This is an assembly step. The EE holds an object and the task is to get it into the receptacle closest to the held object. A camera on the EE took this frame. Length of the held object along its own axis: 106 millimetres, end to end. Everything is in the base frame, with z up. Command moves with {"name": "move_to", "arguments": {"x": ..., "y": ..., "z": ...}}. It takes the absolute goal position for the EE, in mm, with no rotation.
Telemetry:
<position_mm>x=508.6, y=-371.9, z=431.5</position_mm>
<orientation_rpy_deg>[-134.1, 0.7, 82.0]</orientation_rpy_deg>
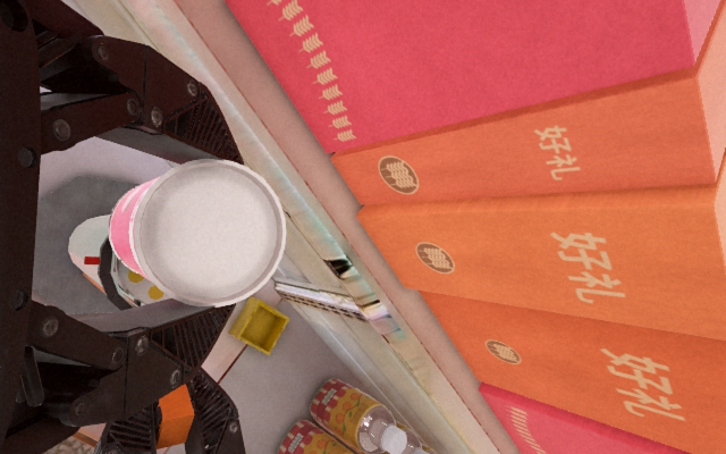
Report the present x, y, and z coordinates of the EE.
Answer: x=508.6, y=-371.9, z=431.5
